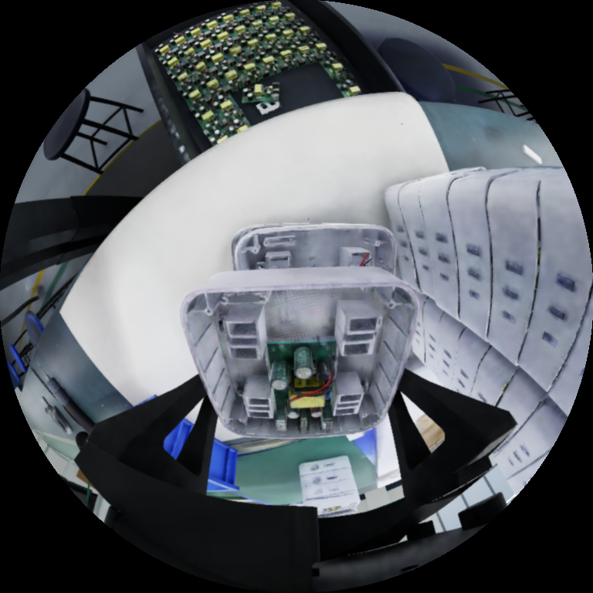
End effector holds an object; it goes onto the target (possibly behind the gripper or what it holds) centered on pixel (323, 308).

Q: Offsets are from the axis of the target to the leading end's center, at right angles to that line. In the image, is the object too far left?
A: Yes
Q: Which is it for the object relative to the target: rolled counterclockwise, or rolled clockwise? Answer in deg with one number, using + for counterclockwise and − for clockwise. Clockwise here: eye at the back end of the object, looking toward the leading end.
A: -1
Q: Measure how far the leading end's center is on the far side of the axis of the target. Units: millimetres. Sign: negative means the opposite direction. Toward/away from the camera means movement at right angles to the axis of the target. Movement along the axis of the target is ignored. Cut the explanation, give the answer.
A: 12.0
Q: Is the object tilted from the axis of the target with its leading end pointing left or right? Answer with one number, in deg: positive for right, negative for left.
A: 5
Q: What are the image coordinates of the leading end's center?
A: [301, 354]
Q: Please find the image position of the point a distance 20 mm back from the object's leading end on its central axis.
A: [302, 381]
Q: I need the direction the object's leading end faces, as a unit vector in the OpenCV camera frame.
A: [-0.01, -0.37, 0.93]
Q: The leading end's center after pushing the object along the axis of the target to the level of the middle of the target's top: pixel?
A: [297, 334]
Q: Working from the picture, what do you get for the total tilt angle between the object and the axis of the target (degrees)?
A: 5 deg
